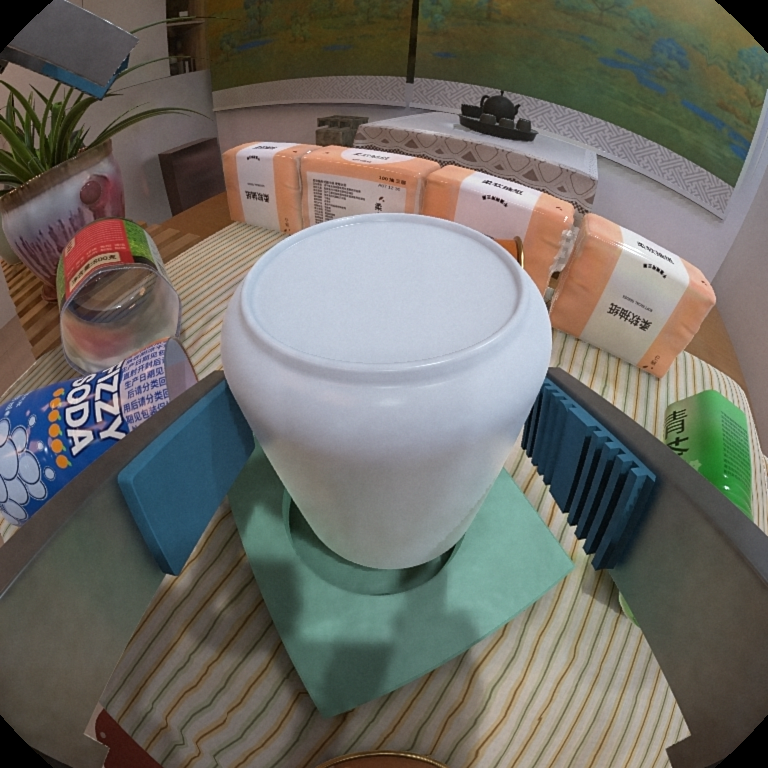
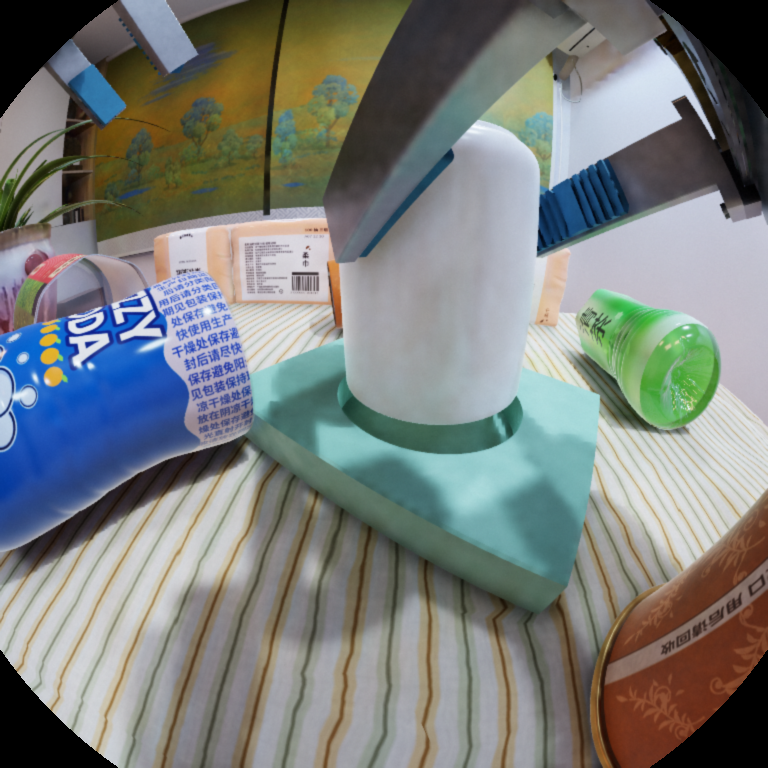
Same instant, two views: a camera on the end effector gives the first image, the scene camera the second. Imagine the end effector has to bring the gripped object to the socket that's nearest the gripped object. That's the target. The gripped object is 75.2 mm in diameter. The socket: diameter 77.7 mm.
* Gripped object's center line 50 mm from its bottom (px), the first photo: (388, 408)
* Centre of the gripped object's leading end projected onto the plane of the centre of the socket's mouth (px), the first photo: (389, 483)
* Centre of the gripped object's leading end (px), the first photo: (390, 480)
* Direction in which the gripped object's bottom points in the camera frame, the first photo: [0.03, 0.65, 0.76]
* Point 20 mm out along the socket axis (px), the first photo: (378, 482)
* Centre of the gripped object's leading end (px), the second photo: (432, 374)
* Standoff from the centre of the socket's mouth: 4 mm
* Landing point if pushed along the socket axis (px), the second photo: (431, 381)
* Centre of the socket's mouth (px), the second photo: (431, 392)
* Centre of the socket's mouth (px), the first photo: (376, 502)
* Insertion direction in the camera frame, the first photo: [-0.05, 0.64, 0.77]
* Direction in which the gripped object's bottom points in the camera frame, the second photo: [0.02, 0.87, 0.50]

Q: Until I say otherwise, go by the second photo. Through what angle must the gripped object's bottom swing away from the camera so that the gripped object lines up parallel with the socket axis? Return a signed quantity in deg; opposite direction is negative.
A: -2

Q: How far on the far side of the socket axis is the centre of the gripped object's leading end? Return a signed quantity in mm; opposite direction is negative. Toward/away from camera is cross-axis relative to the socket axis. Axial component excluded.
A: 10
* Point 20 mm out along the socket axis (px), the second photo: (438, 348)
